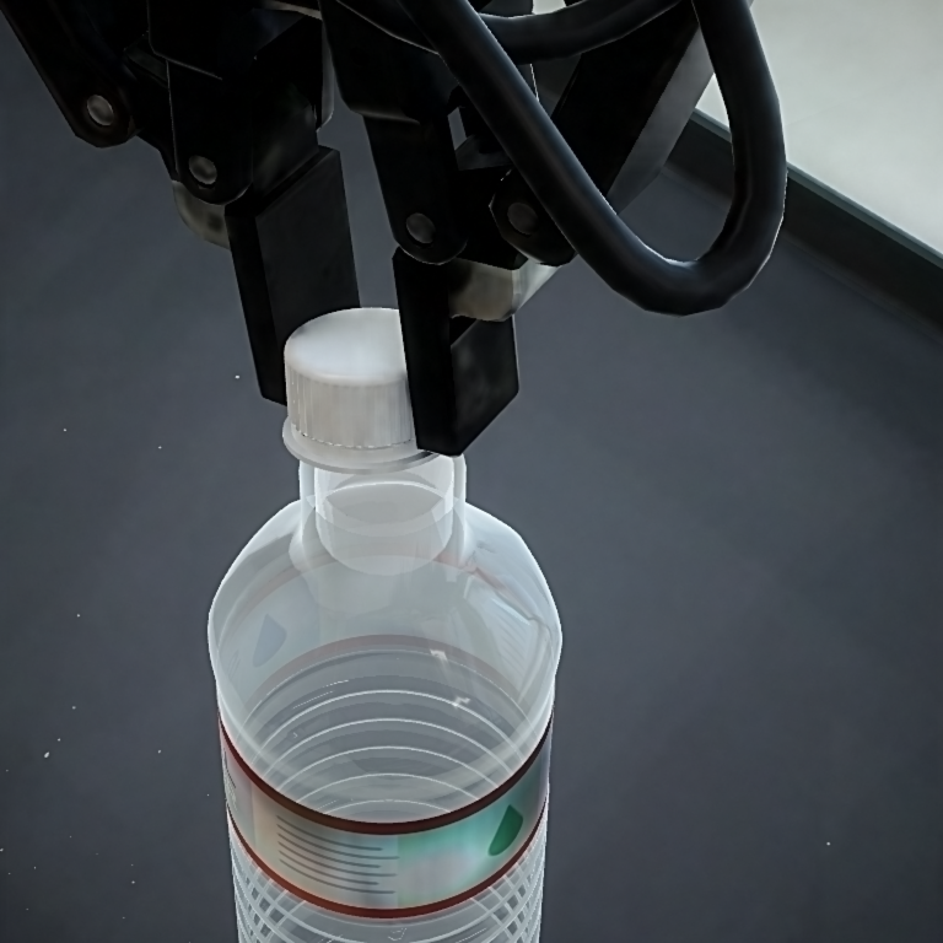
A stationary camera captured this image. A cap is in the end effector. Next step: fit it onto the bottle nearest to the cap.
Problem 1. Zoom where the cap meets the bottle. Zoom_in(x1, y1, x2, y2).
zoom_in(220, 280, 500, 560)
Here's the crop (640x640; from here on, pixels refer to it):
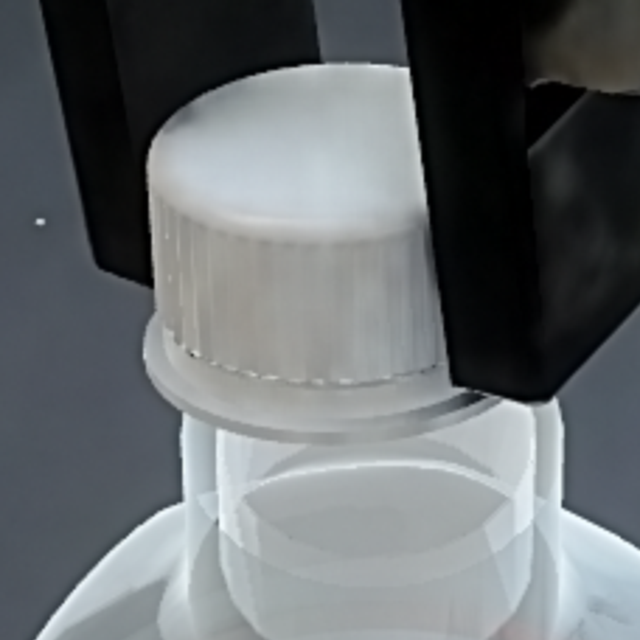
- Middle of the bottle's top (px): [376, 431]
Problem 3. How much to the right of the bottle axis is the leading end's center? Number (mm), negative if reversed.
-2.2
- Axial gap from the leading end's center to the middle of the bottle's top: 6.5 mm
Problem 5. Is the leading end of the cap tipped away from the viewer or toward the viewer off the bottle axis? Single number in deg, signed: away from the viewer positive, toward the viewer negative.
-22
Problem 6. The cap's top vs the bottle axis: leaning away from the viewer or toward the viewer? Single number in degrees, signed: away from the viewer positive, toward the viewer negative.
22
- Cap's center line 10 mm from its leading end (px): [338, 224]
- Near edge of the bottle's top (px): [377, 559]
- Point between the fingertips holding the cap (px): [391, 278]
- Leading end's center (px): [344, 353]
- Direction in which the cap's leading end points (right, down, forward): [0.03, 0.87, 0.49]
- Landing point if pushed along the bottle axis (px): [344, 412]
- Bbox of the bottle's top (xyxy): [218, 309, 535, 557]
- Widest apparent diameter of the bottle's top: 317 px
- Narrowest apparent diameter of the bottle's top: 247 px
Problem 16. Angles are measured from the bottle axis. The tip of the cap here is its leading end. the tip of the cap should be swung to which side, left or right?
left
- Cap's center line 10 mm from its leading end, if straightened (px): [344, 259]
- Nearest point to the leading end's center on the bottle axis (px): [377, 372]
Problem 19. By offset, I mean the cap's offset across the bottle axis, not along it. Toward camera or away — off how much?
1.7 mm away from the camera.
